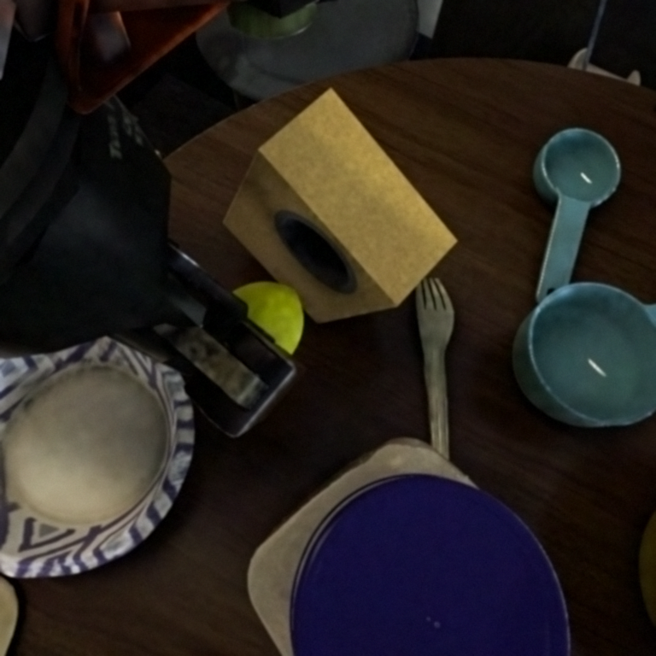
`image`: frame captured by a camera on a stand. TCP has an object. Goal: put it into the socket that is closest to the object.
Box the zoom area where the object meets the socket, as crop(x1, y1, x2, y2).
crop(200, 190, 380, 370)
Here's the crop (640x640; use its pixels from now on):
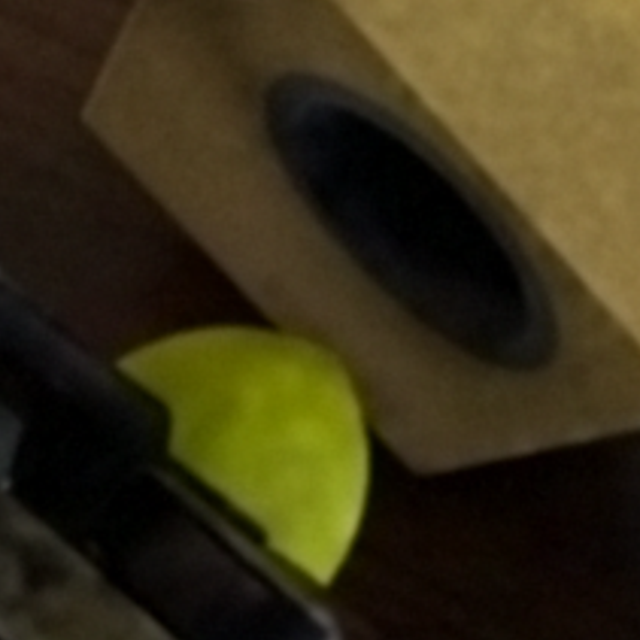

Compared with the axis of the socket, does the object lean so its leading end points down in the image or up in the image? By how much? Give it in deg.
up, 1°

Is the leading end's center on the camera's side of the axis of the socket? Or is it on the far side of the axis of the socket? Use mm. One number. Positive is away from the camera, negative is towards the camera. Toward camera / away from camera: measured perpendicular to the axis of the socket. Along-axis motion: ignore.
5.6

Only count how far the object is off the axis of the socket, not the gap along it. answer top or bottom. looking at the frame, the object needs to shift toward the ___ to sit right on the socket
top

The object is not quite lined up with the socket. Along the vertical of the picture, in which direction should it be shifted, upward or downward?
Upward

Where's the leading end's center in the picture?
(333, 357)

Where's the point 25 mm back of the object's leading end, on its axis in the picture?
(219, 474)

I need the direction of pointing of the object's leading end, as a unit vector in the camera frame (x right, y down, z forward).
[0.66, -0.71, 0.26]

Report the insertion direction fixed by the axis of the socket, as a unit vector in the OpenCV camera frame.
[0.66, -0.69, 0.28]

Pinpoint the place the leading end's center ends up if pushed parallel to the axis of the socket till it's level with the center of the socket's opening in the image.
(425, 267)

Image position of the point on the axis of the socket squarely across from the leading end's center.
(312, 320)

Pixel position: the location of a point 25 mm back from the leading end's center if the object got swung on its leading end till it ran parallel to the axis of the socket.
(217, 471)
